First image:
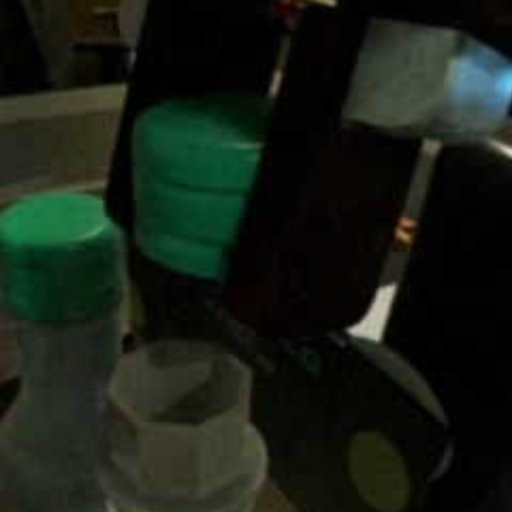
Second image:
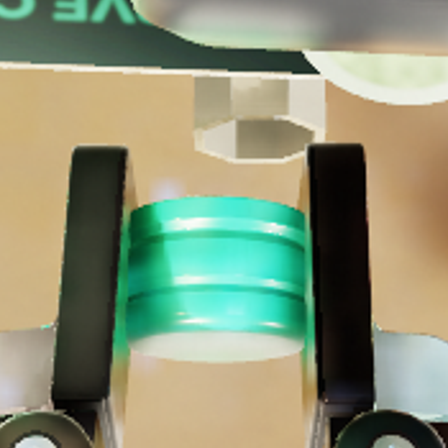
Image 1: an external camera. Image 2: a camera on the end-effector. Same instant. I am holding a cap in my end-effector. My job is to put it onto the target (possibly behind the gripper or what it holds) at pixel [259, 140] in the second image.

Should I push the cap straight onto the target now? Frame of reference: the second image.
No. Move the cap 6.0 mm to the right and 12.4 mm away from the viewer. Then slide it straight on.
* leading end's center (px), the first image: x=227, y=232
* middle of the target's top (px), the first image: x=180, y=382
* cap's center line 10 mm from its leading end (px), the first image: x=229, y=164
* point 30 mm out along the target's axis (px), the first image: x=180, y=176
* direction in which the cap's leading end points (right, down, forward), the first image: [0.02, 0.88, 0.47]
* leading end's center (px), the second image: x=216, y=224
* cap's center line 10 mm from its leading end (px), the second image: x=216, y=297
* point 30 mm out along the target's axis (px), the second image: x=260, y=340
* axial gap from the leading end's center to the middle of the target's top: 16.6 mm
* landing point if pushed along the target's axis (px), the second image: x=216, y=107
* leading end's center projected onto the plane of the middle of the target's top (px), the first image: x=223, y=330
